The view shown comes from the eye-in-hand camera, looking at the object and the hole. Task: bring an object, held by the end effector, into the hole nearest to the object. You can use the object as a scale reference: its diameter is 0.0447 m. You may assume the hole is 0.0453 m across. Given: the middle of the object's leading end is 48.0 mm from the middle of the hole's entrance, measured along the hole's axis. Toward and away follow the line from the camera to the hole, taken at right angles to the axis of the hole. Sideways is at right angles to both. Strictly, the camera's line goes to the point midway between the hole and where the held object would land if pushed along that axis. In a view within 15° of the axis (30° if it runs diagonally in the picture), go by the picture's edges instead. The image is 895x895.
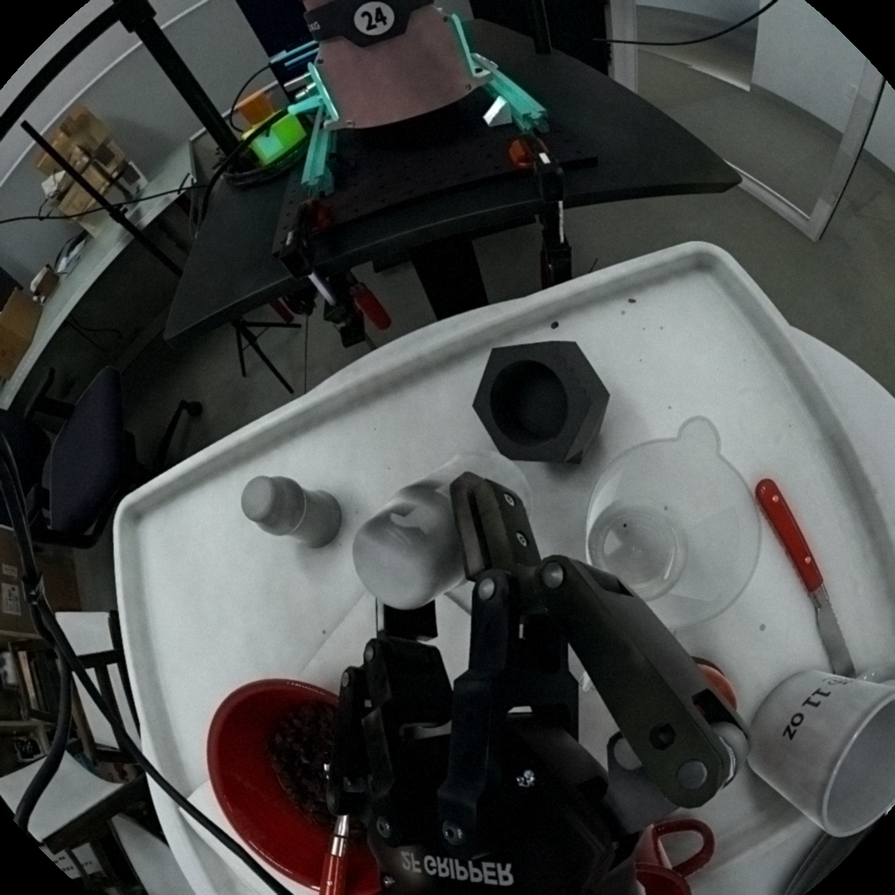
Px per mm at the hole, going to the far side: 1.7
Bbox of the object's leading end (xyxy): [439, 448, 532, 546]
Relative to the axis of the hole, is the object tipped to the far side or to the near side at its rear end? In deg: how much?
Near side, 10 degrees
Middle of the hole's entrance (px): (526, 403)
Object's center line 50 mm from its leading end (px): (422, 544)
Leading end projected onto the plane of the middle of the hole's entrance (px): (533, 469)
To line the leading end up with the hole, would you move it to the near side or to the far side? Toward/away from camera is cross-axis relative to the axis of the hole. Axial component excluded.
Near side
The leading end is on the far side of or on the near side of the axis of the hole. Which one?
Far side
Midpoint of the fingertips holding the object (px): (439, 516)
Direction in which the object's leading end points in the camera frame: [0.48, -0.19, 0.86]
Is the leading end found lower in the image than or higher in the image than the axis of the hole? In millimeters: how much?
Lower, 33 mm
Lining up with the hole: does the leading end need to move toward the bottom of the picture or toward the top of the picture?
Up
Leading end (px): (483, 498)
